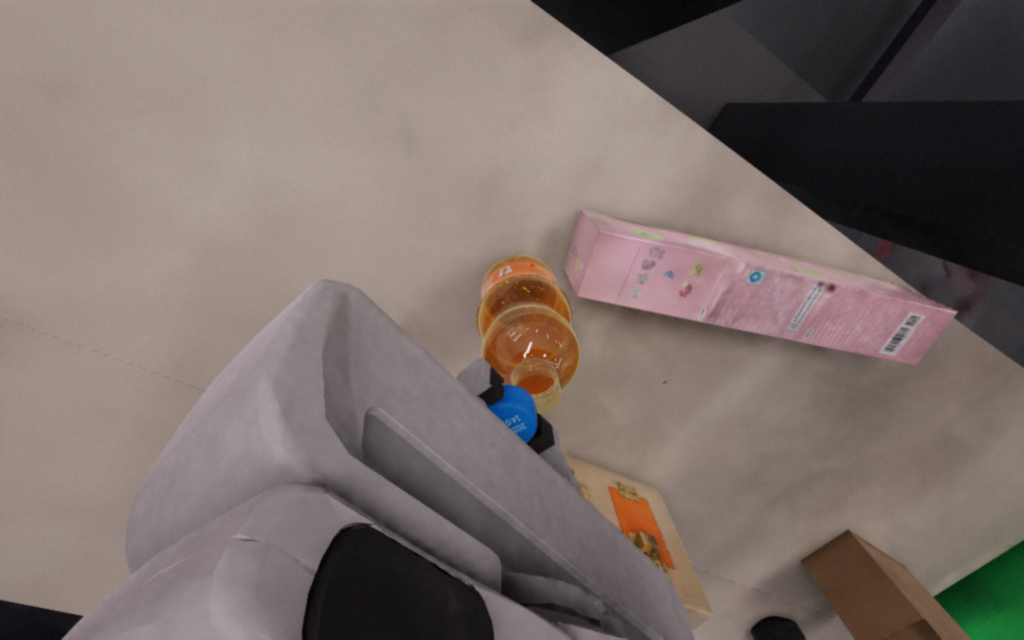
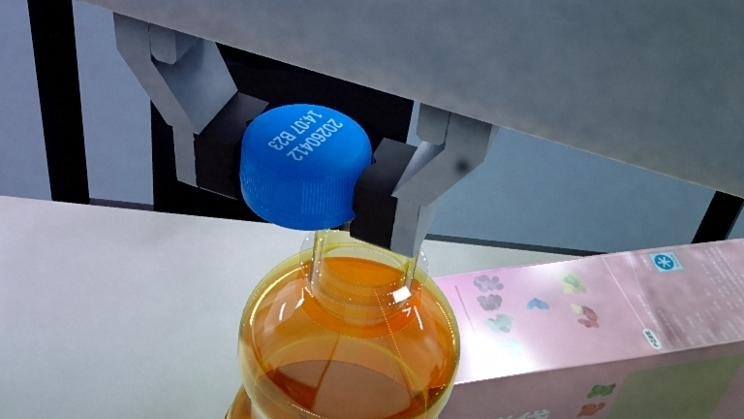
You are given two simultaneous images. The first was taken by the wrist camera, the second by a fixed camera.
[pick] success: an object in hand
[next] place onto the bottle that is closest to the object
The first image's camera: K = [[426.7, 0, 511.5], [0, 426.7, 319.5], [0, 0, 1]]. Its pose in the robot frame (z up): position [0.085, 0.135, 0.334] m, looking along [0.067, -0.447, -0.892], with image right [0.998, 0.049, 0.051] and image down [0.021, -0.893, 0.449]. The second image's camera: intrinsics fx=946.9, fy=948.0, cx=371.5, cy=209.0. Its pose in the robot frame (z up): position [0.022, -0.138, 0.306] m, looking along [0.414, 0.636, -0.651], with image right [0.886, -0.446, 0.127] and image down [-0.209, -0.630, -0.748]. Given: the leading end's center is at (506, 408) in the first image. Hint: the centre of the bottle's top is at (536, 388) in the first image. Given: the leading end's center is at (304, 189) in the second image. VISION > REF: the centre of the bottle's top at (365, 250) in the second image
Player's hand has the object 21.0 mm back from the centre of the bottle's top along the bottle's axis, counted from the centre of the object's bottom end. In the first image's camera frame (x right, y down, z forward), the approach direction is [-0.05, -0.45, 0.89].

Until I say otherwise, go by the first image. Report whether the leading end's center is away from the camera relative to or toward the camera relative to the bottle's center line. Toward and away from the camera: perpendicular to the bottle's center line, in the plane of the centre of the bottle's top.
Toward

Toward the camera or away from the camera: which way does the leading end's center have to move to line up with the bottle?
Away

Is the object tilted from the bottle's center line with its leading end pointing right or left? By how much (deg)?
Right, 1°

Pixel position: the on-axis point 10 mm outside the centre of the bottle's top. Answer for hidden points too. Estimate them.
(538, 400)

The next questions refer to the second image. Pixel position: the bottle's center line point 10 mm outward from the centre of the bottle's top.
(370, 219)

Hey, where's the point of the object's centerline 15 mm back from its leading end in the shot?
(308, 135)

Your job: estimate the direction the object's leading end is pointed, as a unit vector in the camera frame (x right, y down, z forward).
[-0.11, 0.75, 0.66]

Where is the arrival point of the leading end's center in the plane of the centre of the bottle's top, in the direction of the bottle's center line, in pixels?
(297, 257)

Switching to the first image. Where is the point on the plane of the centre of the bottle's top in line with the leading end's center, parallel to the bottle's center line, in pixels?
(505, 382)
